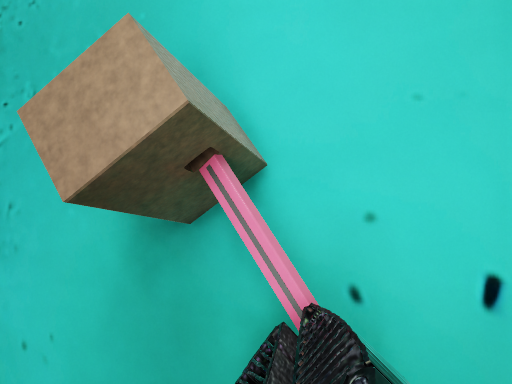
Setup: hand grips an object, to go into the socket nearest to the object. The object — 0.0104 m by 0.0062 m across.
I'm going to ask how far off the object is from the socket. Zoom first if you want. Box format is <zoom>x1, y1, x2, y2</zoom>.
<zoom>160, 130, 270, 240</zoom>
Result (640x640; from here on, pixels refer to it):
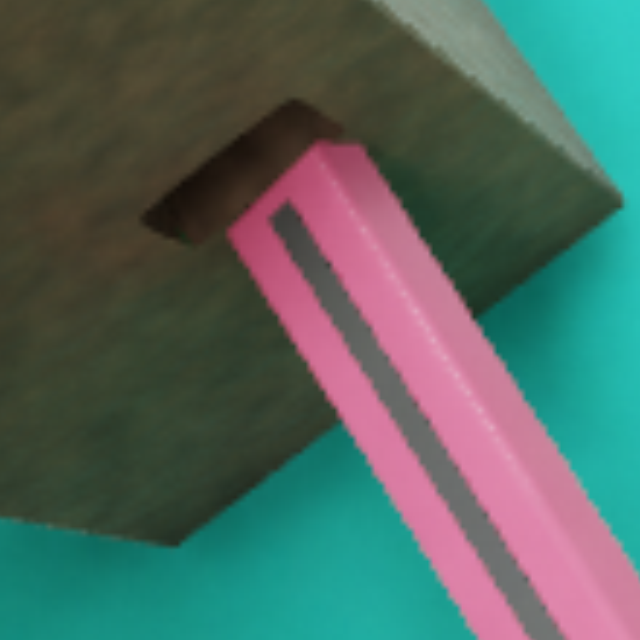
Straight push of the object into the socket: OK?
No. Twist the object 17.3° clockwise, as seen from its tail end. Shift the object 2.4 mm left and 4.8 mm toward the camera. Then slide it straight in.
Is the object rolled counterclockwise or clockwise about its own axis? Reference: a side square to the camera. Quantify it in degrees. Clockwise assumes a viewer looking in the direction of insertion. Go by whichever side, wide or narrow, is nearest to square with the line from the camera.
counterclockwise, 29.9°
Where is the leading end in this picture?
(290, 188)
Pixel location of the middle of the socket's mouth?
(241, 173)
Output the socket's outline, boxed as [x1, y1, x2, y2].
[131, 93, 347, 249]
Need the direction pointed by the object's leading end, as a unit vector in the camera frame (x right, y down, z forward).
[-0.53, -0.80, 0.28]
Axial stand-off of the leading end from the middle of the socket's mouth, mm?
0.9 mm
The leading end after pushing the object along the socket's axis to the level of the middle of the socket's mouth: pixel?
(284, 179)
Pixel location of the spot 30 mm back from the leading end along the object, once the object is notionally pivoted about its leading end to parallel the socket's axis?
(511, 521)
